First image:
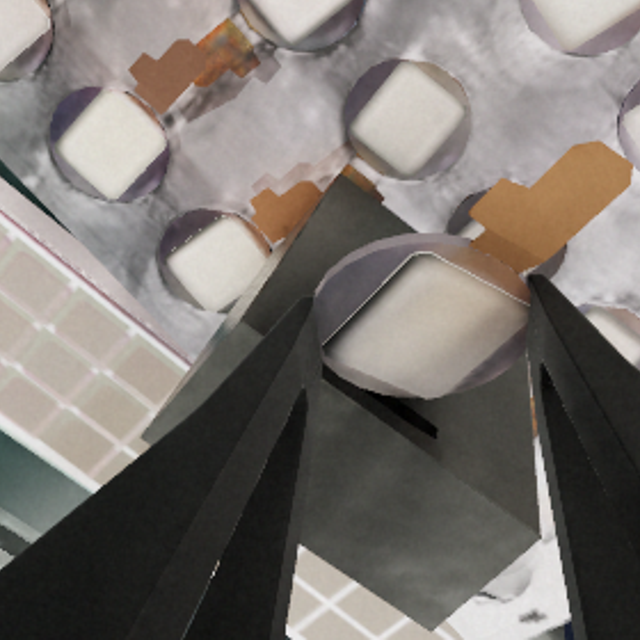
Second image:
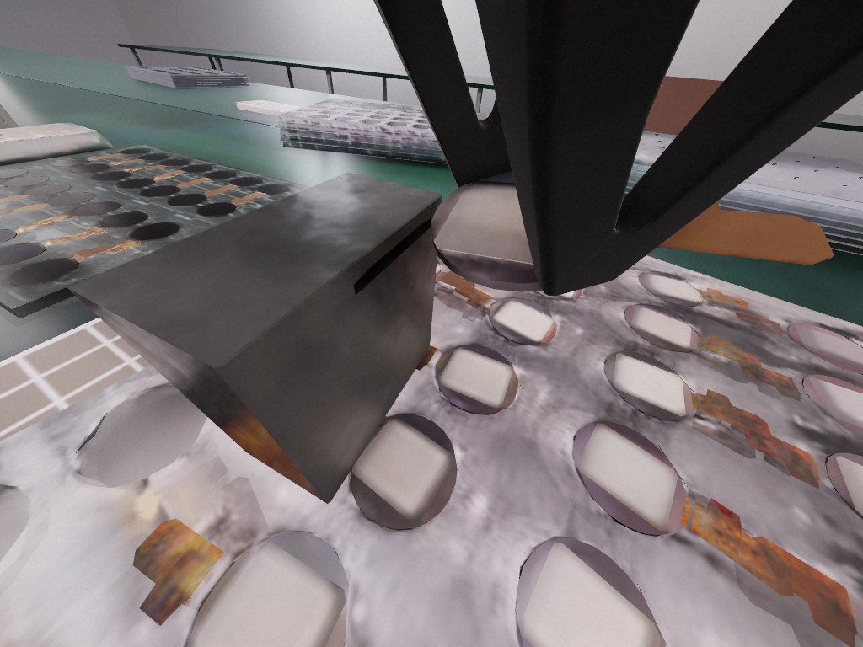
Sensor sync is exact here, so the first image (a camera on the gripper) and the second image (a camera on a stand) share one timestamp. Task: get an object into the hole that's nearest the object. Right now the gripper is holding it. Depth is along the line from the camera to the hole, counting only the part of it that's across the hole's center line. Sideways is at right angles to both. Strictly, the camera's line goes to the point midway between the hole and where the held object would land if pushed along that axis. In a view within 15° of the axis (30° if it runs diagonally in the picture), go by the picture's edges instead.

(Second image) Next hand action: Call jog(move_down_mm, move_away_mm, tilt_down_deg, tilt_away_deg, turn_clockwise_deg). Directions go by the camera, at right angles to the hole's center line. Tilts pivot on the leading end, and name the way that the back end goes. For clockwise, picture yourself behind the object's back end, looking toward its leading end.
jog(11.6, 2.2, 9, 3, 14)
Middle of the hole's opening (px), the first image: (362, 382)
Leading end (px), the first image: (363, 383)
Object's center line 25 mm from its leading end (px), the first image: (437, 312)
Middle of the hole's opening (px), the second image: (399, 249)
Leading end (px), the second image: (436, 213)
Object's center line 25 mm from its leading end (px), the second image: (539, 219)
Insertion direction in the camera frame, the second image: [-0.90, -0.34, 0.27]
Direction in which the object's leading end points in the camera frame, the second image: [-0.91, -0.20, 0.36]
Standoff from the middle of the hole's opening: 9 mm
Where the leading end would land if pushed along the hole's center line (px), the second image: (405, 205)
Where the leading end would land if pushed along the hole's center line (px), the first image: (336, 411)
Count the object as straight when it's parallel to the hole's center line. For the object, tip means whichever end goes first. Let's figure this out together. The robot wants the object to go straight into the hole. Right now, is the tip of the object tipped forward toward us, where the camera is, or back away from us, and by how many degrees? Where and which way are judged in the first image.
Back away from us, 10 degrees.
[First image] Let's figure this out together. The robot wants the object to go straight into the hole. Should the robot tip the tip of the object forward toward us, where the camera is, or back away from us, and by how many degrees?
Forward toward us, 10 degrees.
